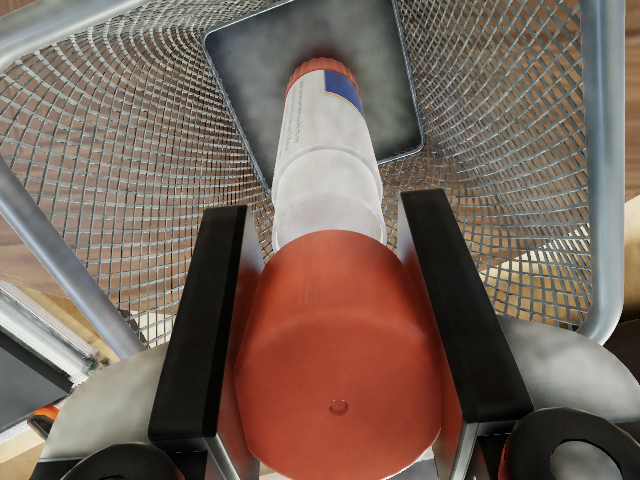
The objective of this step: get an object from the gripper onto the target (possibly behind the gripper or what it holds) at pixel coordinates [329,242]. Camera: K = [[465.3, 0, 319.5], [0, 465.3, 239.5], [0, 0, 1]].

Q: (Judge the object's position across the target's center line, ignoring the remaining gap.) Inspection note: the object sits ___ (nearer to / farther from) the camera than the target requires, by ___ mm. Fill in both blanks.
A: Farther from, 1 mm
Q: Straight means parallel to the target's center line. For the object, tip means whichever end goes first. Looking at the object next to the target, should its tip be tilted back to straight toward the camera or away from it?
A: Its tip should be tilted back toward the camera.
